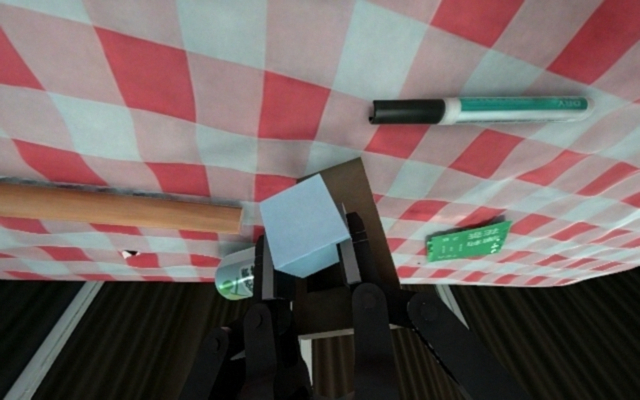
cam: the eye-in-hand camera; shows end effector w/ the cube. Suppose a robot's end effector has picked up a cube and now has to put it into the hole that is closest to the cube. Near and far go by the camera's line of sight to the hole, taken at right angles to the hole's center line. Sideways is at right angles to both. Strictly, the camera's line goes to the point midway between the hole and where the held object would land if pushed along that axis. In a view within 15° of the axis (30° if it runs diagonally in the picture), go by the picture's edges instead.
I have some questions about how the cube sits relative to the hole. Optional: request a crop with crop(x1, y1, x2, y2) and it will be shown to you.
crop(290, 150, 470, 330)
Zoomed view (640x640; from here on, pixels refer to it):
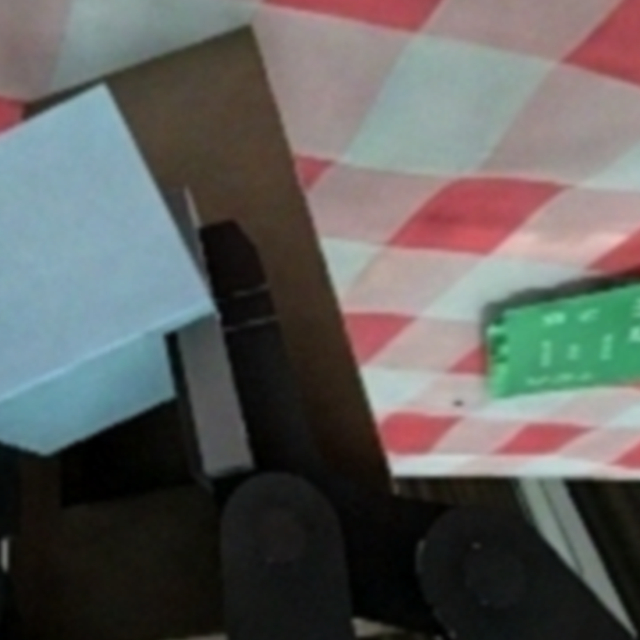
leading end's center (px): [103, 313]
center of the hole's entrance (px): [161, 367]
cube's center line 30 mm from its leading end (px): [45, 251]
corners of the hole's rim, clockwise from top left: [57, 295], [250, 242], [301, 463], [59, 510]
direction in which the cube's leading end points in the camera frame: [0.26, 0.44, 0.86]
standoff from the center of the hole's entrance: 8.5 mm
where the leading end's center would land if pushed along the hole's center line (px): [122, 335]

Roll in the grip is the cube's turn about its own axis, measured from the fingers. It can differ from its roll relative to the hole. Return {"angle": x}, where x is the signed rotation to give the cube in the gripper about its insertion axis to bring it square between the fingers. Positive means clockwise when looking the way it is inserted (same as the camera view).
{"angle": 12.6}

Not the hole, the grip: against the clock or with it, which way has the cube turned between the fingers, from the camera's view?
against

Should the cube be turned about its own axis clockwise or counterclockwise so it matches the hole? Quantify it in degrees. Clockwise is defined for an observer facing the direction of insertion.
clockwise, 13.8°

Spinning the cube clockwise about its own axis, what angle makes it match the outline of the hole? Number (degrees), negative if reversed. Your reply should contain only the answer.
13.8

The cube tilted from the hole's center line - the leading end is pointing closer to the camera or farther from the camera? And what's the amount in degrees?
farther, 14.0°

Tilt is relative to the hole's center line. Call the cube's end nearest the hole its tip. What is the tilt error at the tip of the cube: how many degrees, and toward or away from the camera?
14.0° away from the camera

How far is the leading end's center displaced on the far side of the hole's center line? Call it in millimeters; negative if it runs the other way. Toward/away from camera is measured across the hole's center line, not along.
10.2

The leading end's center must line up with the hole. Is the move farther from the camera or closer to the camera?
closer
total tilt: 14.0°
